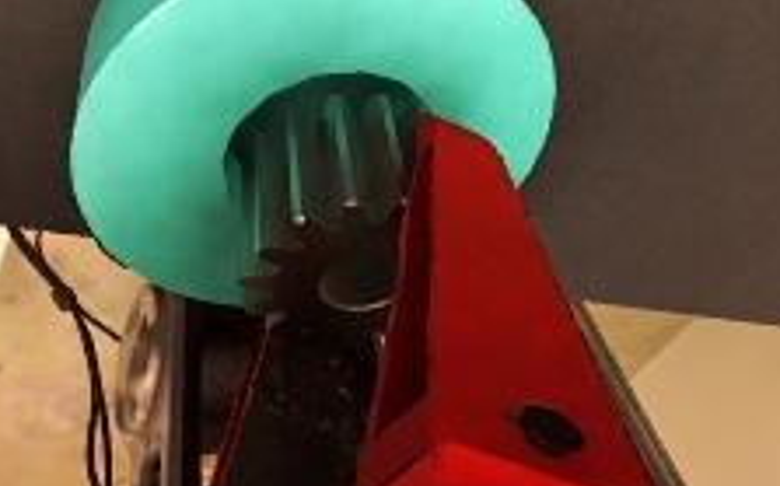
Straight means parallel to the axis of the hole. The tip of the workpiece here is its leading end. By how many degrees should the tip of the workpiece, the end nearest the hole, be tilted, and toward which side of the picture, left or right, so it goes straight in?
7° to the left
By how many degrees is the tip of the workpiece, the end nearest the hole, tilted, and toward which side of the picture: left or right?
7° to the right
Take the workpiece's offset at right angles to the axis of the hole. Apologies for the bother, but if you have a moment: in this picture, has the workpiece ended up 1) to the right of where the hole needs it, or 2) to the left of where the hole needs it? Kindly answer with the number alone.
1
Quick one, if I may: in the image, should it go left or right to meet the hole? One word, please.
left
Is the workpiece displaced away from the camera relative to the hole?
Yes
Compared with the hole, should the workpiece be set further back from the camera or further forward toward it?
Further forward
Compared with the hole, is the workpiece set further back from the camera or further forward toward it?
Further back
